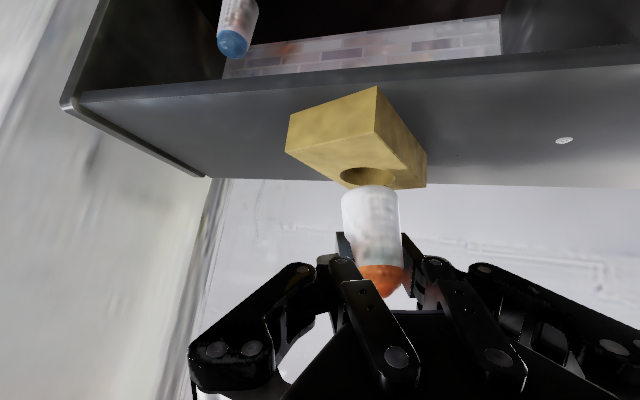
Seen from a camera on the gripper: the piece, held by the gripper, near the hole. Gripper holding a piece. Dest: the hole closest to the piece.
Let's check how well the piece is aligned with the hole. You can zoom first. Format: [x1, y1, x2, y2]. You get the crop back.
[300, 130, 480, 310]
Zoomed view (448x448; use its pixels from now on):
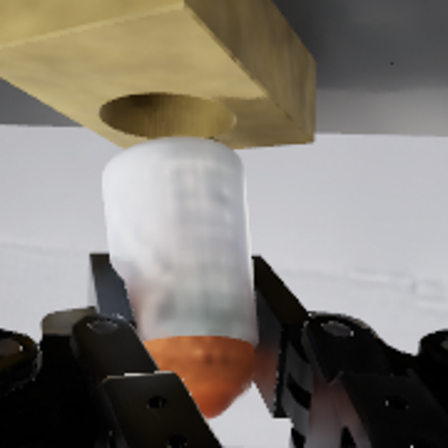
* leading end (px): (171, 167)
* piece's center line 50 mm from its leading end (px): (189, 369)
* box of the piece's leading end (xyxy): [103, 132, 240, 196]
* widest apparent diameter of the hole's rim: 138 px
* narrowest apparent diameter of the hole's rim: 47 px
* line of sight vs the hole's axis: 70°
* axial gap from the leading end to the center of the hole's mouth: 15.4 mm
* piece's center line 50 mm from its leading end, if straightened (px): (155, 371)
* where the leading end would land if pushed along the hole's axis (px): (175, 110)
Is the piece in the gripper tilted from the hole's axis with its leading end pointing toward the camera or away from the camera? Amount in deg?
away, 12°
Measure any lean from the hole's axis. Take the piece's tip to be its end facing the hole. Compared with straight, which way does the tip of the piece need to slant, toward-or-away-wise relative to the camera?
Toward the camera
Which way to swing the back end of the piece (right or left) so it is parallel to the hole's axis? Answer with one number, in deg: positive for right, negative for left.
-8
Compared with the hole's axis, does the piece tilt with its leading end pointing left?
yes
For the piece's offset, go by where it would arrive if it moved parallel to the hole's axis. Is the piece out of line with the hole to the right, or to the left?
right
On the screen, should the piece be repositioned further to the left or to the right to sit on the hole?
It should be repositioned further to the left.
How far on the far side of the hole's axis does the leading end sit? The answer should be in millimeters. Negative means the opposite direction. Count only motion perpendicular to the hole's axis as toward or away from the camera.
-6.7
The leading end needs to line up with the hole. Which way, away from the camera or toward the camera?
away
